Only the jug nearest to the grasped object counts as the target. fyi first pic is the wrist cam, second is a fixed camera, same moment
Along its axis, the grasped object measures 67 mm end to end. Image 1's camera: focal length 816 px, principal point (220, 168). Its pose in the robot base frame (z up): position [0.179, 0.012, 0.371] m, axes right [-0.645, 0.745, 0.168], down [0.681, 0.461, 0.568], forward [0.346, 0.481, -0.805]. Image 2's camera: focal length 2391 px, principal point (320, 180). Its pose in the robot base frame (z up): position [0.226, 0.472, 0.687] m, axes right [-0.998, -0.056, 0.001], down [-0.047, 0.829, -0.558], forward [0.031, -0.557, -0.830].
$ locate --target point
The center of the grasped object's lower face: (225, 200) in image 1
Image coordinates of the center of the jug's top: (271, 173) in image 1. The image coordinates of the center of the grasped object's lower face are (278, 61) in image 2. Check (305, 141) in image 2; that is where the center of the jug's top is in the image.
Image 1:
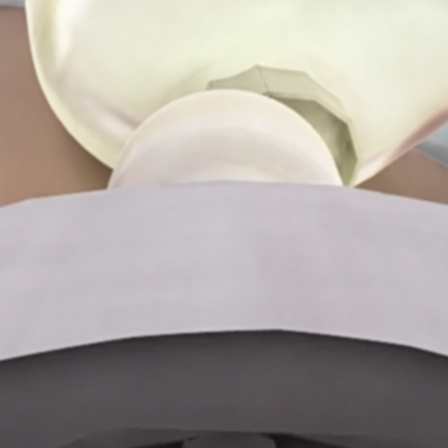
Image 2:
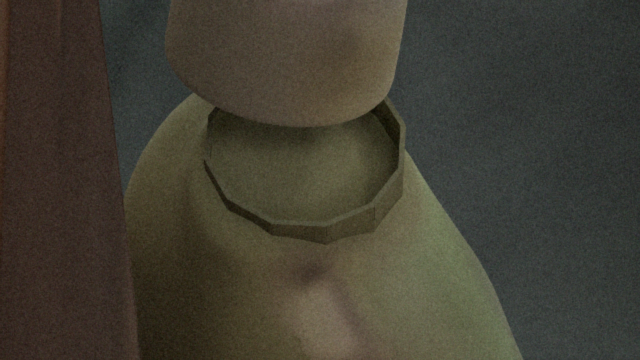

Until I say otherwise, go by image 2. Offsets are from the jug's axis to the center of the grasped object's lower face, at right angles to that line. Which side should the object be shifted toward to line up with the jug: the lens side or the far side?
the lens side
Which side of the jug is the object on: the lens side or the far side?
the far side
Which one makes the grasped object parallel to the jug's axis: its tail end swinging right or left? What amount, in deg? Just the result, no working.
Left, 10°
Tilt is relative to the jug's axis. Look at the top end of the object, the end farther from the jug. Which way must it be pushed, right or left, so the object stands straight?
Left
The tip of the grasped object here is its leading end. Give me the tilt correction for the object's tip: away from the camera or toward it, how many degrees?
Away from the camera, 20°
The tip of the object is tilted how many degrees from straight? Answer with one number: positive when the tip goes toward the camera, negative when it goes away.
+20°
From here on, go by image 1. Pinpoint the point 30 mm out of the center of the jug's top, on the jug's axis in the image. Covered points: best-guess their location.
(298, 243)
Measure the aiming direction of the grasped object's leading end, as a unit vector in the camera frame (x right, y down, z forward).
[0.01, -0.27, 0.96]
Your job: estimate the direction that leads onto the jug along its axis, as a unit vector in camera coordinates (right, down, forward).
[-0.17, -0.57, 0.81]
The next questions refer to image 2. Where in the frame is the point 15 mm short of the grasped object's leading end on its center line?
(288, 10)
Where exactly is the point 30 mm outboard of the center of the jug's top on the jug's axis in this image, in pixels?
(304, 70)
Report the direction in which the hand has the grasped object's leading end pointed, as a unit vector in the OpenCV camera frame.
[-0.16, 0.80, 0.58]
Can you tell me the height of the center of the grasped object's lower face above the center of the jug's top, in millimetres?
14.5 mm
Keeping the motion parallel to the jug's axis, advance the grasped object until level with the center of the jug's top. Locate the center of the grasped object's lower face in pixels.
(279, 95)
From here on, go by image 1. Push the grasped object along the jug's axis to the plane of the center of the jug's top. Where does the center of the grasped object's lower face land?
(215, 168)
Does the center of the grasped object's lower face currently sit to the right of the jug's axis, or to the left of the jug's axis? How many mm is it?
Left, 13.8 mm
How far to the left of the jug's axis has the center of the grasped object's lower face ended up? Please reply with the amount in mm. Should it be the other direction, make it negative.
13.8
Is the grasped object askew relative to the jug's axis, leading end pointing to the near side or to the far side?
Far side
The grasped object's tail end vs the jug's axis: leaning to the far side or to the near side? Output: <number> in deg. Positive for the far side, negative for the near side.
-22
